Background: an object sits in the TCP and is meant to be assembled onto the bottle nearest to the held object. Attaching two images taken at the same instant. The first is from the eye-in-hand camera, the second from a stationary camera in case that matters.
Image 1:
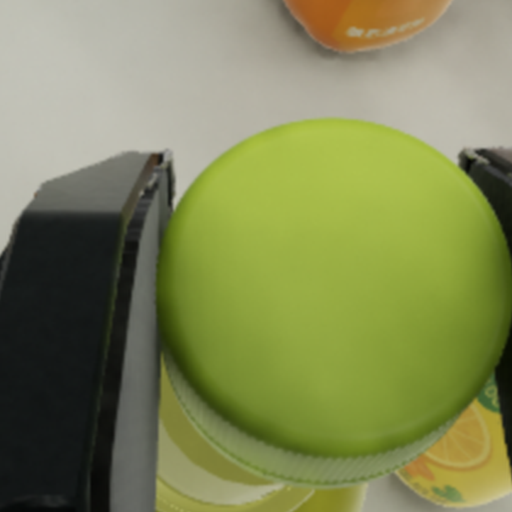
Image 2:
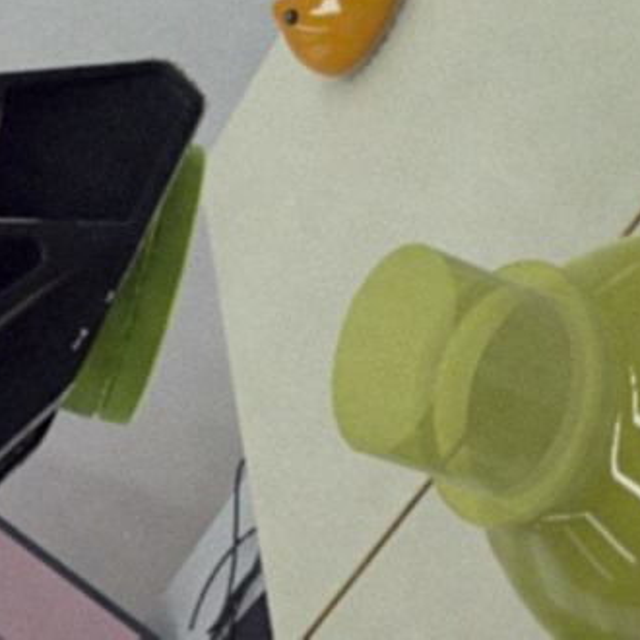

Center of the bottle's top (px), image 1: (255, 384)
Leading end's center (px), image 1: (321, 335)
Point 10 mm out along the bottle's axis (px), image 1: (278, 363)
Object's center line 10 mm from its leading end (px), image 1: (330, 304)
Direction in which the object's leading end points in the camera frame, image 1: [-0.02, 0.53, 0.85]
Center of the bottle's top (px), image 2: (388, 344)
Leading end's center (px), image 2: (167, 282)
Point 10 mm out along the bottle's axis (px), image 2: (313, 317)
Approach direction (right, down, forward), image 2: [0.87, 0.38, 0.31]
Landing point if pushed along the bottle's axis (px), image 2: (383, 359)
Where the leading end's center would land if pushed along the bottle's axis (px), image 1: (251, 397)
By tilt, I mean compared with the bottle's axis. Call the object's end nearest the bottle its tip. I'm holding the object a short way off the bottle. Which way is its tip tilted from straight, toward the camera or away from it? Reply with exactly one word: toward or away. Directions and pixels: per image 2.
toward
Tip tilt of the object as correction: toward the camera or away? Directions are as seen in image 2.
As correction, the tip should be tilted 12° away from the camera.
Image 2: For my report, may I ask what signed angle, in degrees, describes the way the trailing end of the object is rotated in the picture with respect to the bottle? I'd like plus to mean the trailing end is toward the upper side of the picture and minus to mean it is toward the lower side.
-4°
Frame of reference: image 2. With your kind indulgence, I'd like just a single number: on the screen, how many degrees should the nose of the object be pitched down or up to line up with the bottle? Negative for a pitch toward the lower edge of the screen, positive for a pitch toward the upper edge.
-4°
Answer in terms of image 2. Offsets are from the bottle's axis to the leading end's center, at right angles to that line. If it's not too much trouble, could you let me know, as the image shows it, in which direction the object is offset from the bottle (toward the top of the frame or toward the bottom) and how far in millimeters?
Toward the bottom of the frame, 1.7 mm
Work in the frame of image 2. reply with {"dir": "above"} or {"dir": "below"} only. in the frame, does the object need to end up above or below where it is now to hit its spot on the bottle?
{"dir": "above"}
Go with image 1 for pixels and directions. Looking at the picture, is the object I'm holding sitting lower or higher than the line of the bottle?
lower
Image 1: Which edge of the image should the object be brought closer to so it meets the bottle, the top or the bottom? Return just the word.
top
